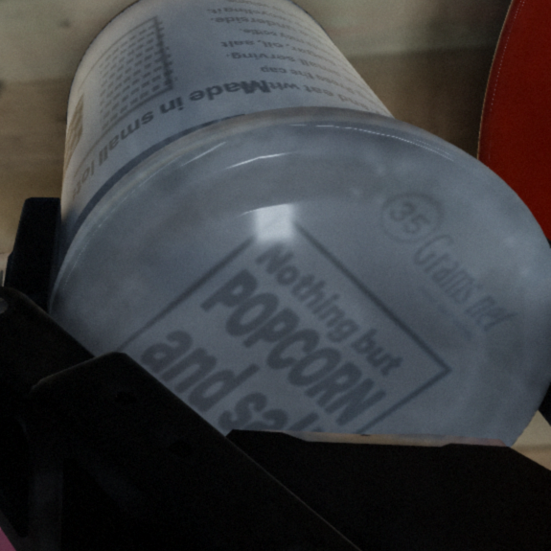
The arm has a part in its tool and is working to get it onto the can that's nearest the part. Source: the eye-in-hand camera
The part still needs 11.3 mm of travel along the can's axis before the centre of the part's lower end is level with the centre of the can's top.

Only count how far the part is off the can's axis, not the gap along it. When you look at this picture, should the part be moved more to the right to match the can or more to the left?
left
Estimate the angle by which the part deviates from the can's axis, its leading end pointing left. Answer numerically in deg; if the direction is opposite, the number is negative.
1
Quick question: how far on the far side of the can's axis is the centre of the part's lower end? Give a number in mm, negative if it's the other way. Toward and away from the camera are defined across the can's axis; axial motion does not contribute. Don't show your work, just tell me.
-3.2
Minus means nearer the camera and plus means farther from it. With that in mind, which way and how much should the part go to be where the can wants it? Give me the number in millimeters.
+3.2 mm
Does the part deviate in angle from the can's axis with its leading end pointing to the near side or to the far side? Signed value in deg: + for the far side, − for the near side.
1
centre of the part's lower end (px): [289, 328]
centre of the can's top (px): [263, 307]
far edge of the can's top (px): [312, 464]
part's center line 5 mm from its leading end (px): [295, 348]
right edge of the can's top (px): [483, 252]
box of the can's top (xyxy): [53, 111, 483, 468]
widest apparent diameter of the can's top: 434 px
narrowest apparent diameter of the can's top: 354 px
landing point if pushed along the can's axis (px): [276, 288]
